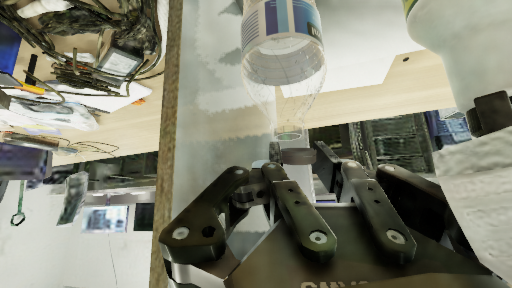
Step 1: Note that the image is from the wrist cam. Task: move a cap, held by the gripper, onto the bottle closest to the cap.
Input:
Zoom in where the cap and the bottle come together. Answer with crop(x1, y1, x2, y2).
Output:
crop(250, 70, 350, 170)
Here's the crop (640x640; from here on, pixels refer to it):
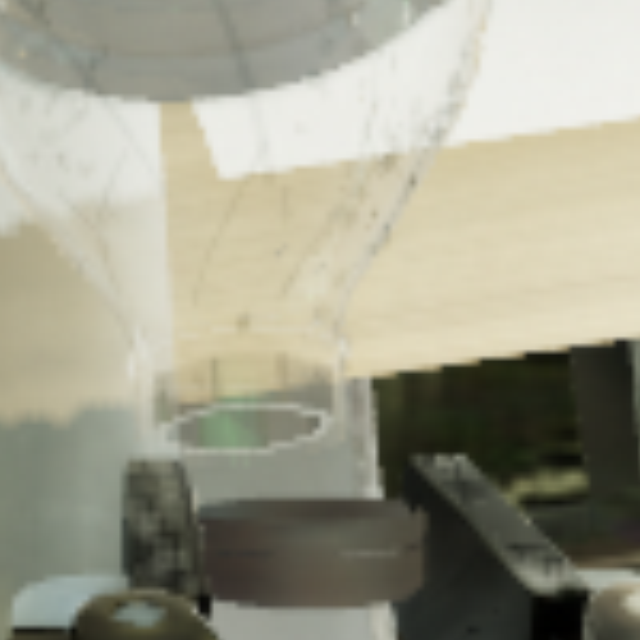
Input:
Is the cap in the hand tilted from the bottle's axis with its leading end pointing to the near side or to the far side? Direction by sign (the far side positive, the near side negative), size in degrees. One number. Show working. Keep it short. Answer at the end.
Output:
If it were straight, the cap would be seen about 77° from end-on
It's seen about 96° from end-on
Its back end leans 96 - 77 = 19° to the far side, so its leading end points to the near side
So: -19
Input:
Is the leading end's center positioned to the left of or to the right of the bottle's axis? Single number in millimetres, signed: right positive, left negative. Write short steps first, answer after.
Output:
Leading end at (304, 508), bottle at (242, 430)
Gap along the axis ≈ 9.2 mm
Pushed straight on, it lands at (297, 430)
Its miss has a component of 55.2 px right
Scale that way ≈ 8.82 px/mm
Offset = 55.2 / 8.82 = 6.3 mm
So: 6.3
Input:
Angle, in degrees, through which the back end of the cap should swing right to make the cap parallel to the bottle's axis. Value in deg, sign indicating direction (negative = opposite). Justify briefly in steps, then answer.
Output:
Leading end at (304, 508)
10 mm back along its center line: (305, 595)
If it were straight, that would be at (312, 595)
The difference has a component of 6.2 px left
At about 8.99 px/mm, that's 6.2 / 8.99 = 0.7 mm
Its back end leans asin(0.7 / 10) = 4° that way, so its leading end points right
So: 4
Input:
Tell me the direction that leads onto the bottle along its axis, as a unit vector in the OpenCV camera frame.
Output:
[-0.04, -0.97, 0.25]
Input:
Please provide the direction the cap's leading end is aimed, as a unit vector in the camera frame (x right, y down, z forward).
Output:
[-0.03, -1.00, -0.08]
